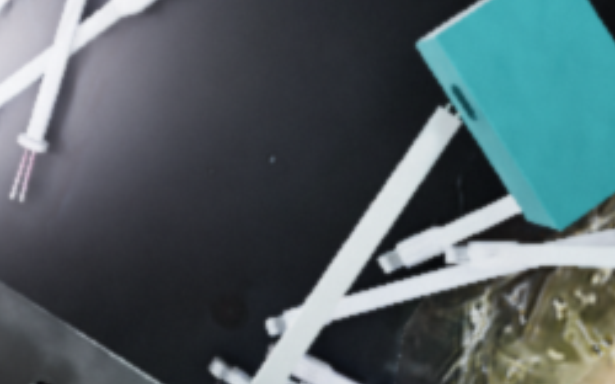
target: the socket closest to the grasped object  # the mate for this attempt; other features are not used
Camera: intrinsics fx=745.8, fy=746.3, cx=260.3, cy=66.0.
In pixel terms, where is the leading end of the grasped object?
[455, 107]
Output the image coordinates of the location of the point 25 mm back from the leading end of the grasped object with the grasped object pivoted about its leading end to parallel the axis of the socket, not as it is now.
[371, 163]
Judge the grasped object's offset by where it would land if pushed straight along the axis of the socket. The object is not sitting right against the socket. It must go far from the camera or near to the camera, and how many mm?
Far from the camera, by 4.6 mm.
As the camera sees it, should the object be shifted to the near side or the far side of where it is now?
the far side
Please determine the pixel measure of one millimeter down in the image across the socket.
4.1
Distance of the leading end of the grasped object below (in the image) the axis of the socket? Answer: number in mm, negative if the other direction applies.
-0.3
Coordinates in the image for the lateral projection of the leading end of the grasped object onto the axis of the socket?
[451, 111]
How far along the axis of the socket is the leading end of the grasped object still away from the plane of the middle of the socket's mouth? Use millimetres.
4.0 mm
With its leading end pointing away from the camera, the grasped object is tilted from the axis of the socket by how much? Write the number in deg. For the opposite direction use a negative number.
-7
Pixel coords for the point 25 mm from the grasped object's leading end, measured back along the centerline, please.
[399, 193]
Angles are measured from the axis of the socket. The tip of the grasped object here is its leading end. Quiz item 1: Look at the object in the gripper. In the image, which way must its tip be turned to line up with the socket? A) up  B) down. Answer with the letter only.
B
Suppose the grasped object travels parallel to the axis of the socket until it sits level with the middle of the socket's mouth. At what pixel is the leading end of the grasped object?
[468, 98]
